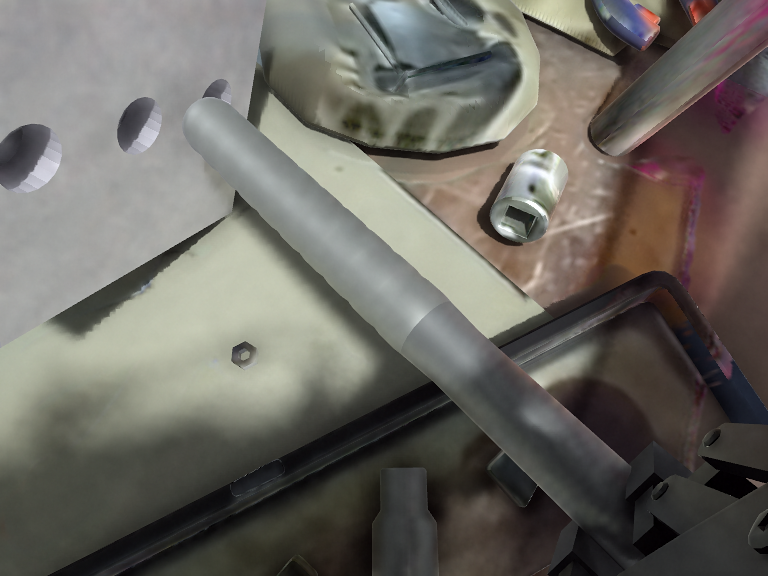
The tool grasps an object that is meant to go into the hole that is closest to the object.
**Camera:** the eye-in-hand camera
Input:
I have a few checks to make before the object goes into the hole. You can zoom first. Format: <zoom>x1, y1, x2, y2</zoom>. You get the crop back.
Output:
<zoom>70, 0, 460, 390</zoom>
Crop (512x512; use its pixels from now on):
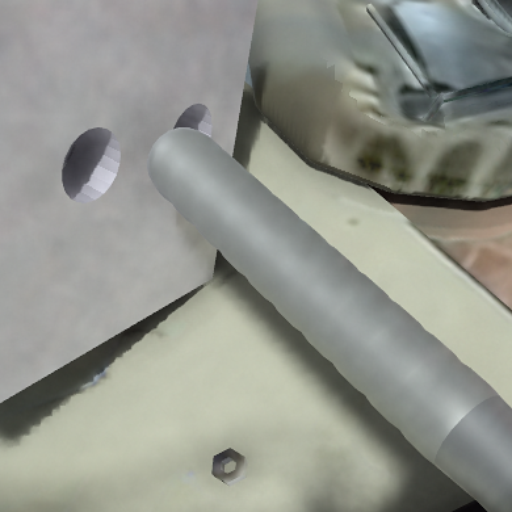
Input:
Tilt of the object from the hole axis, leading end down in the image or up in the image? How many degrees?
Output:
12.6 degrees up
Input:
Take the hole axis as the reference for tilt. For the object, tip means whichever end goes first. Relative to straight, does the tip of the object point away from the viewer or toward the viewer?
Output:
away
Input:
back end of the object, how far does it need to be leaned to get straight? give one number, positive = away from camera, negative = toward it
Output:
+17.8°
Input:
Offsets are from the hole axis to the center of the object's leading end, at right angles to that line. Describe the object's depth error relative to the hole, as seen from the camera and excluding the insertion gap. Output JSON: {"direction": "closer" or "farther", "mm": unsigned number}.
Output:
{"direction": "farther", "mm": 4}
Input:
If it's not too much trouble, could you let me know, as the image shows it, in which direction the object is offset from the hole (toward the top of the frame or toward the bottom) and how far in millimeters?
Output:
Toward the top of the frame, 11 mm
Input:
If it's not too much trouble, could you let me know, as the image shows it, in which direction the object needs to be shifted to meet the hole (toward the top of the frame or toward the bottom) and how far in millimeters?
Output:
Toward the bottom of the frame, 11 mm
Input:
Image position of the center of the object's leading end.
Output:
(175, 156)
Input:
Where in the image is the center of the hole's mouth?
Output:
(92, 166)
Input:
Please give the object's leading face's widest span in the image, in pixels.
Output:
69
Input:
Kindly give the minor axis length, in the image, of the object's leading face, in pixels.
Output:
57
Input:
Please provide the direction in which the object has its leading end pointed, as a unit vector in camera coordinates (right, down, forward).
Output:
[-0.67, -0.63, 0.39]
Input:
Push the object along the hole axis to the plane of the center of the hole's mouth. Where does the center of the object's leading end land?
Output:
(120, 129)
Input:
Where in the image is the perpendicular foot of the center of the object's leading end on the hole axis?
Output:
(148, 194)
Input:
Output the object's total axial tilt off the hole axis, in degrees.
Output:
21.7
